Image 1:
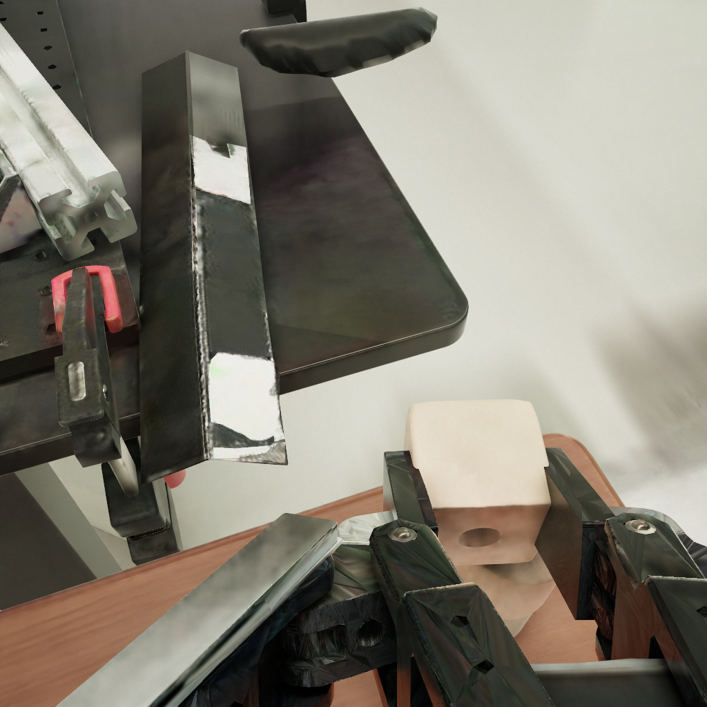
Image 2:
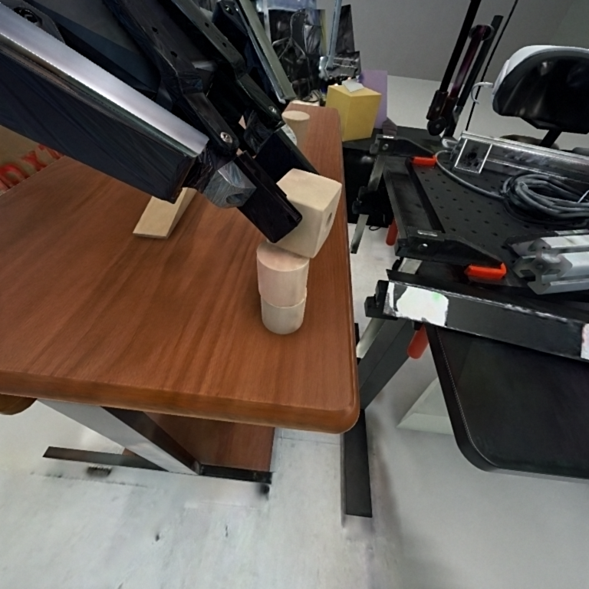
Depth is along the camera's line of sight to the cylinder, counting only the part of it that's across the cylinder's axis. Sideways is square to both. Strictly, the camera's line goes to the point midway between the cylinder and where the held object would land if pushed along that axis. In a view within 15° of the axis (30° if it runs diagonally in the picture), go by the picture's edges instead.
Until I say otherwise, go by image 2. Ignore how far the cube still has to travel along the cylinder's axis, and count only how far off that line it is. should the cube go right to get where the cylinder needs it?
no
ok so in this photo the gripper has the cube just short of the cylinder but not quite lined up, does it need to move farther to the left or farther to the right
farther to the left
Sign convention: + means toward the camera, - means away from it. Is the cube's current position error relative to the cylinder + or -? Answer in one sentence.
The error is -.
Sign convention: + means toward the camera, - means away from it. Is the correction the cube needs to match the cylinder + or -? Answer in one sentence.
The correction is +.
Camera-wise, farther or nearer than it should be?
Farther
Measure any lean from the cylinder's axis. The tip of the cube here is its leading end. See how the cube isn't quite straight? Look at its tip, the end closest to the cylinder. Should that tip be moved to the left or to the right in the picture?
Right
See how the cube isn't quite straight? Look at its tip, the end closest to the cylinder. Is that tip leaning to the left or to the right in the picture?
Left
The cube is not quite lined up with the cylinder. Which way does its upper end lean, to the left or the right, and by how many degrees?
To the right, 2°
